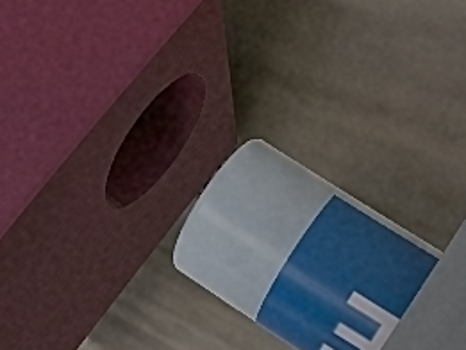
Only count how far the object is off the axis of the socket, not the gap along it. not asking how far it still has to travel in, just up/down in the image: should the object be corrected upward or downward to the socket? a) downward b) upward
b

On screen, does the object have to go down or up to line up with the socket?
Up

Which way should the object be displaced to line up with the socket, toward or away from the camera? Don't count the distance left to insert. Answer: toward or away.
away

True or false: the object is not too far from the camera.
True

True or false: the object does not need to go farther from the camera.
False

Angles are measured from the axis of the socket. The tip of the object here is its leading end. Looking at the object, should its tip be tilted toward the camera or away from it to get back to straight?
away

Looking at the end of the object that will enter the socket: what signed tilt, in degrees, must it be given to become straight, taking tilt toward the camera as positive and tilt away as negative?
-1.6°
